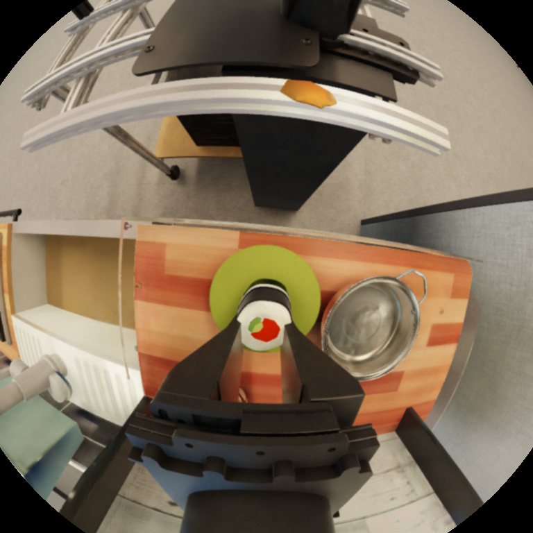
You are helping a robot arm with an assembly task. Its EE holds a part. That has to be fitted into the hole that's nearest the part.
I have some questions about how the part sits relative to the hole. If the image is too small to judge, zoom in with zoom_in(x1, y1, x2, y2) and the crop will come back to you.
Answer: zoom_in(210, 260, 310, 360)
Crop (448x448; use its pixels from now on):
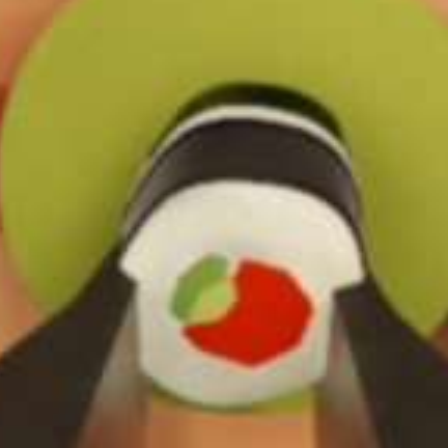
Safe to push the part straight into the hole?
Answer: No. Tilt the part's tail end 10° toward the top of the picture, pivoting on its leading end. Then guide it straight in.
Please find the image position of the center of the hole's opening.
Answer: [245, 187]
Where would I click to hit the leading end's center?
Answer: [242, 205]
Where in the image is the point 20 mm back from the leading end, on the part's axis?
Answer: [238, 268]
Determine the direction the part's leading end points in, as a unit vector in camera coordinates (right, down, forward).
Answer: [0.02, -0.26, 0.97]
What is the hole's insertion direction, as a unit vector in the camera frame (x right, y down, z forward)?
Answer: [-0.01, -0.08, 1.00]
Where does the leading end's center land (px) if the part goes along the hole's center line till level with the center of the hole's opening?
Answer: [243, 186]
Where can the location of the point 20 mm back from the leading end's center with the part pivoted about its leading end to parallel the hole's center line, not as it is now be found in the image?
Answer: [242, 244]
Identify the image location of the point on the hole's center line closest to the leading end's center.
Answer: [245, 206]
